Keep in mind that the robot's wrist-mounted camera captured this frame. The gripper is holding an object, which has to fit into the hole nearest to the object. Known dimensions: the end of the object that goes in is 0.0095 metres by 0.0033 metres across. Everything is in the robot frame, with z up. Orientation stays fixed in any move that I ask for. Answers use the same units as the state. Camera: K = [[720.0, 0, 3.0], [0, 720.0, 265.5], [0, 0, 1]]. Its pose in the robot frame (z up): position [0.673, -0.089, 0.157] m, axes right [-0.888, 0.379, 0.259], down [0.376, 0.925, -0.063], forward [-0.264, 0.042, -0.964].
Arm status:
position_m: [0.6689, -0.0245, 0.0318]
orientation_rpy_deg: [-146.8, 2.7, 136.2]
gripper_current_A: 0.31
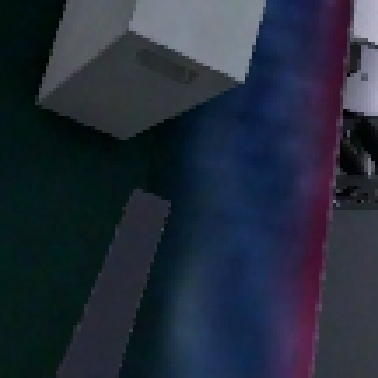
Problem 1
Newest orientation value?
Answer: [-146.8, 2.7, 136.2]
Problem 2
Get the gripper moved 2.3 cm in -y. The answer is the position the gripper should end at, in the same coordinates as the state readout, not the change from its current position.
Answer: [0.6689, -0.0475, 0.0318]
